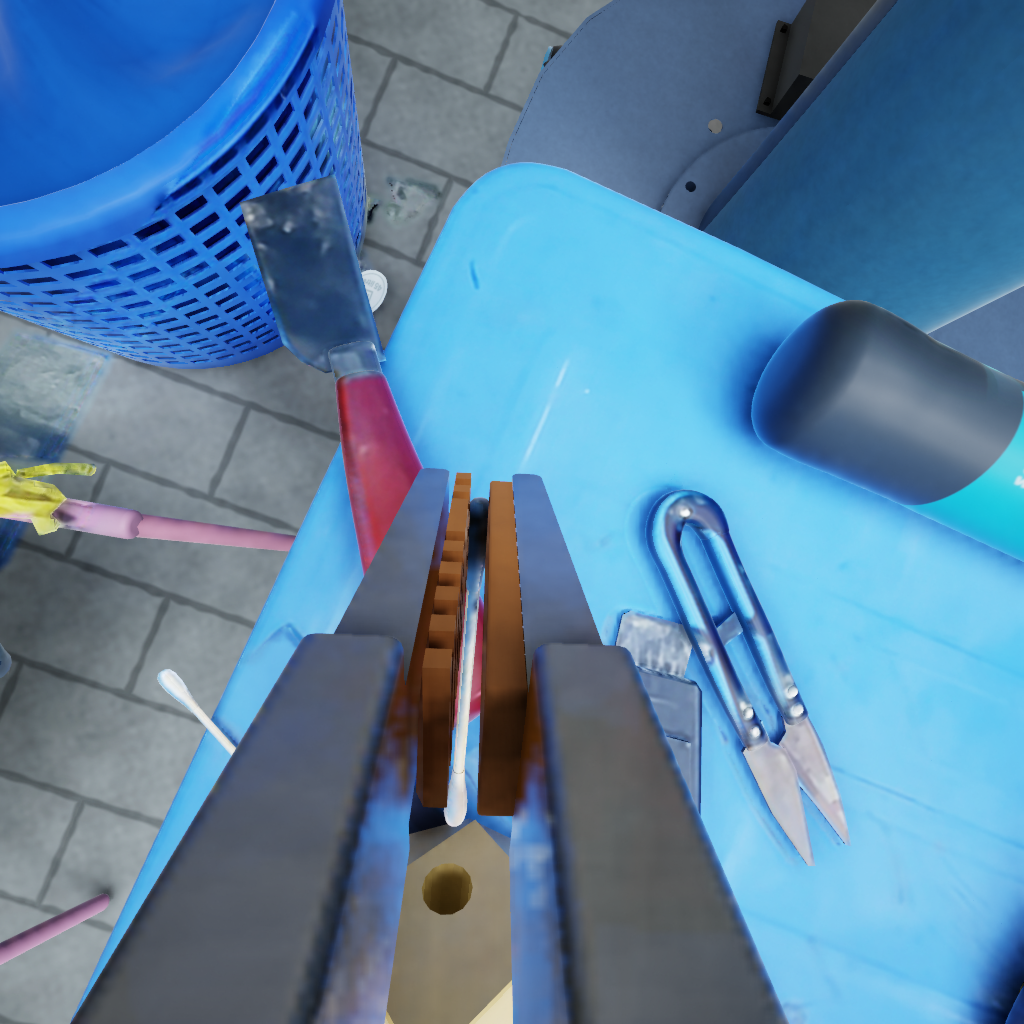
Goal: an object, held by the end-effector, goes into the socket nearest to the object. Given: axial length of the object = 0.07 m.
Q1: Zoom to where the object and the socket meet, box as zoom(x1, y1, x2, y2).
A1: zoom(300, 670, 590, 960)
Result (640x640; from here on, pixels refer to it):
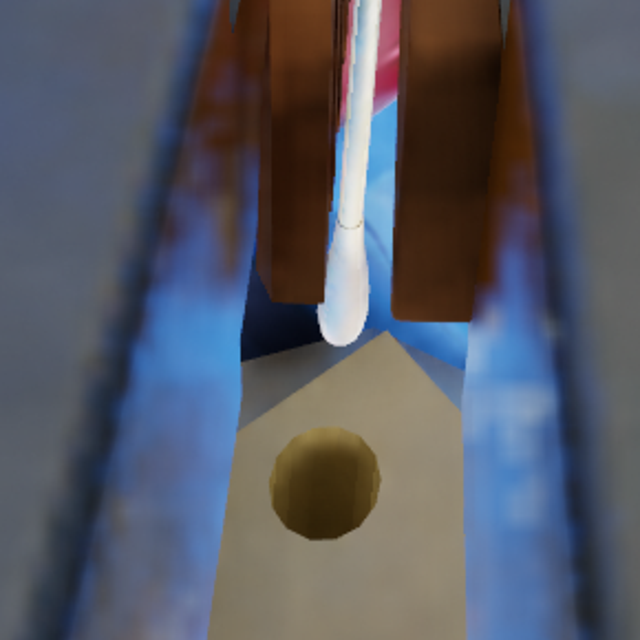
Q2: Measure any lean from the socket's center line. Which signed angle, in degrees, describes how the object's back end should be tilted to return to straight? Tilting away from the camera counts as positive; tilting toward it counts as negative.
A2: +7°
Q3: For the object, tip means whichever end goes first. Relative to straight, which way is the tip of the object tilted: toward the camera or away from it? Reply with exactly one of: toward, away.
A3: away
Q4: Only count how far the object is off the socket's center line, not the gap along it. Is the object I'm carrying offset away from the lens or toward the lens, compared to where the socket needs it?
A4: It's offset away from the lens.
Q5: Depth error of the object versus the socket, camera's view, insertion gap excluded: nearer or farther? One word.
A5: farther
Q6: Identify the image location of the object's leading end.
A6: (340, 333)
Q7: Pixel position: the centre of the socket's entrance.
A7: (325, 480)
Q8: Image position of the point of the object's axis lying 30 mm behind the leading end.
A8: (359, 85)
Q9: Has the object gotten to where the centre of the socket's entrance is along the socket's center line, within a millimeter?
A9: No
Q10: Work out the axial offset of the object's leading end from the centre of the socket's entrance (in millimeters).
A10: 15.9 mm
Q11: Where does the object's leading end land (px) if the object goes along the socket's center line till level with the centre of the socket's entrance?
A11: (329, 462)
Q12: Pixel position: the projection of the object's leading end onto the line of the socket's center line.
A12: (336, 349)
